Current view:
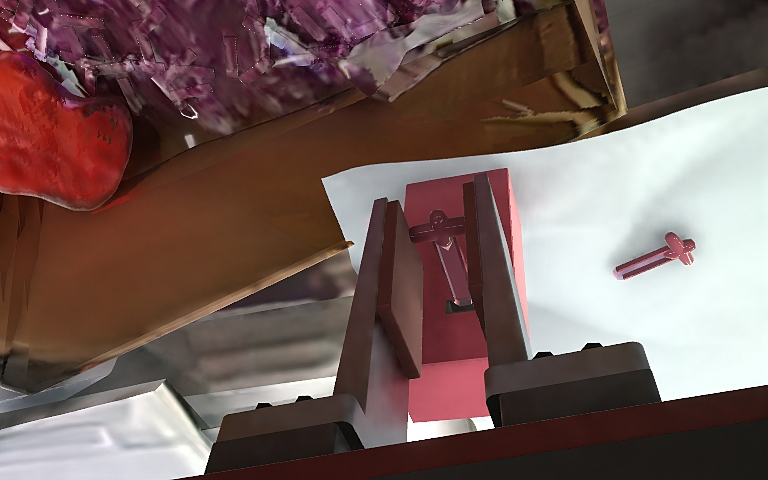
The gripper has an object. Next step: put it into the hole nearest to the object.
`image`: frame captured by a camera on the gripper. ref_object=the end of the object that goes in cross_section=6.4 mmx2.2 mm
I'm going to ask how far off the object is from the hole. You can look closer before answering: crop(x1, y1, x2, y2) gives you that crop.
crop(400, 220, 530, 350)
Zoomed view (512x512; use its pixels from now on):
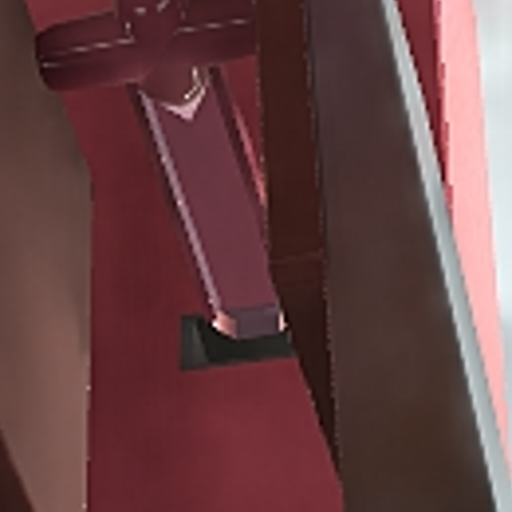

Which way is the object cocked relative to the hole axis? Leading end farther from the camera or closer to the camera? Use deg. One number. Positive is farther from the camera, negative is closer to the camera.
-9

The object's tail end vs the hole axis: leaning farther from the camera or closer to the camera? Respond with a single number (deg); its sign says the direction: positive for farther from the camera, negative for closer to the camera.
+9

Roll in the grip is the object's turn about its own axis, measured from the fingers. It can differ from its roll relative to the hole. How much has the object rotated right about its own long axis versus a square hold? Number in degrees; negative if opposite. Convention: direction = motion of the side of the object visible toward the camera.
-2

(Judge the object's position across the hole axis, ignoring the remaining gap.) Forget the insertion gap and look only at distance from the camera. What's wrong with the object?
Too close to the camera.

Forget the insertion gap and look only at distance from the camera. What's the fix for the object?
Move it away from the camera.
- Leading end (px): x=258, y=327
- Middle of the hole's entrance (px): x=251, y=334
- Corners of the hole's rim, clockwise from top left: x=193, y=319, x=309, y=303, x=310, y=350, x=192, y=365
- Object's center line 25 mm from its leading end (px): x=164, y=42
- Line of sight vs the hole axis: 43°
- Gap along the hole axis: 2.5 mm
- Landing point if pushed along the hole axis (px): x=266, y=349
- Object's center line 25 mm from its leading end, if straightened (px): x=176, y=78
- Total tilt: 9°
